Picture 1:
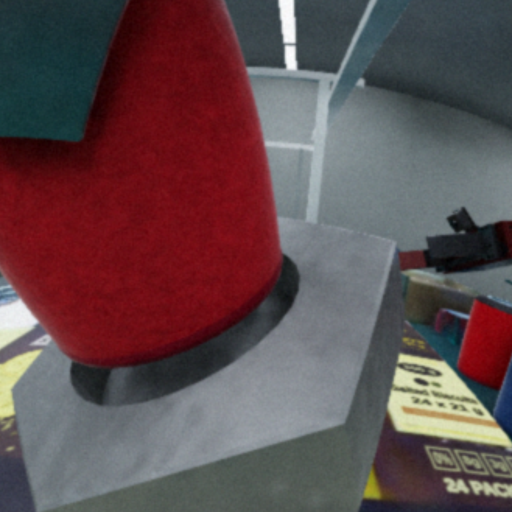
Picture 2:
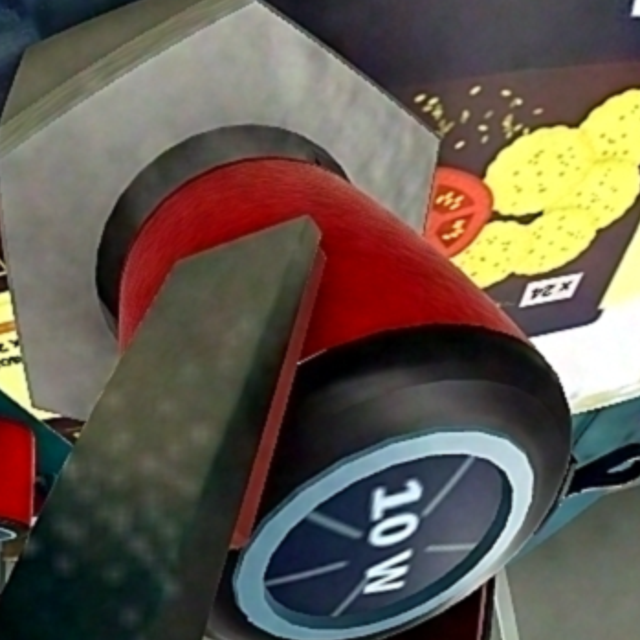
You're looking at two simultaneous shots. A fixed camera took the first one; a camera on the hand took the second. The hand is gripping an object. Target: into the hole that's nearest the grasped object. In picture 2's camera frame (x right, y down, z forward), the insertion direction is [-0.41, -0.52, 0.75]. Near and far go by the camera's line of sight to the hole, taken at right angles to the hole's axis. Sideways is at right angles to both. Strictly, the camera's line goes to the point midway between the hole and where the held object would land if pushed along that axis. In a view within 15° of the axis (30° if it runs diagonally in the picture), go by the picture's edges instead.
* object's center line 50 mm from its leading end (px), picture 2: (317,403)

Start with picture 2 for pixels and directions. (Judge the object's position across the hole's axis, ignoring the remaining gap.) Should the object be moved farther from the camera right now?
No
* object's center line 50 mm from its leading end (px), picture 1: (101,137)

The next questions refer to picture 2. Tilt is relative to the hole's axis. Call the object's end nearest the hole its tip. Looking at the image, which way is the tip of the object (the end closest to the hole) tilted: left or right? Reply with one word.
right

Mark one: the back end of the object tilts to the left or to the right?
left
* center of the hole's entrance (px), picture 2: (239,265)
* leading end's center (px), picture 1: (163,284)
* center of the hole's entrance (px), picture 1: (174,310)
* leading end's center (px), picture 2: (258,289)
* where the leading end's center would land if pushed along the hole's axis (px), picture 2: (249,277)
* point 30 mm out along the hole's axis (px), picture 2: (283,319)
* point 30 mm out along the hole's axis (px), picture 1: (128,228)
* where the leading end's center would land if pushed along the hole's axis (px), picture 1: (173,302)

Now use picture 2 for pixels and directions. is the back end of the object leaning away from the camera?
no

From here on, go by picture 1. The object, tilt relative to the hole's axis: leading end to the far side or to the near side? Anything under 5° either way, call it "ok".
far side
